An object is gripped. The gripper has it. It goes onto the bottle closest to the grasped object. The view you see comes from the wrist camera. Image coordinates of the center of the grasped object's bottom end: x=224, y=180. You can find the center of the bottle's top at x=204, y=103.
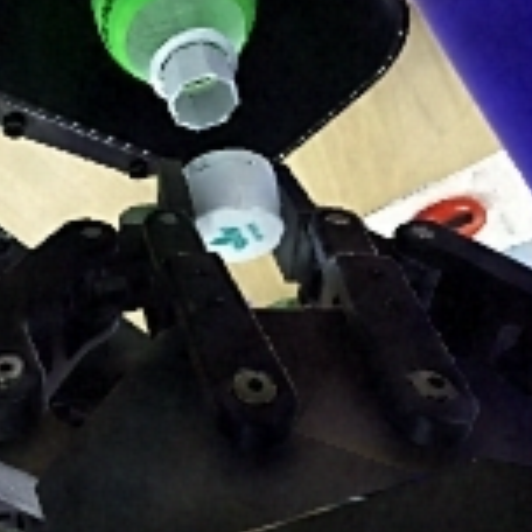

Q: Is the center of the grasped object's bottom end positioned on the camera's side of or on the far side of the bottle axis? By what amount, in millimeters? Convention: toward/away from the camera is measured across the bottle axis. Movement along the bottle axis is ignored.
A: Far side, 5 mm
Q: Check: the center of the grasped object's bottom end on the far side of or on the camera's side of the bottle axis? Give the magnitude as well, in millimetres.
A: Far side, 5 mm
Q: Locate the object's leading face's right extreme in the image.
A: x=273, y=171
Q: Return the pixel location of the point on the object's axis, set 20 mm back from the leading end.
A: x=232, y=235
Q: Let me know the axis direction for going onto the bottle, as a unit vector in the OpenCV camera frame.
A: [-0.12, -0.76, 0.64]
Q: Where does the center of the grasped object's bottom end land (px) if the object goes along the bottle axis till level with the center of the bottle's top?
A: x=205, y=114
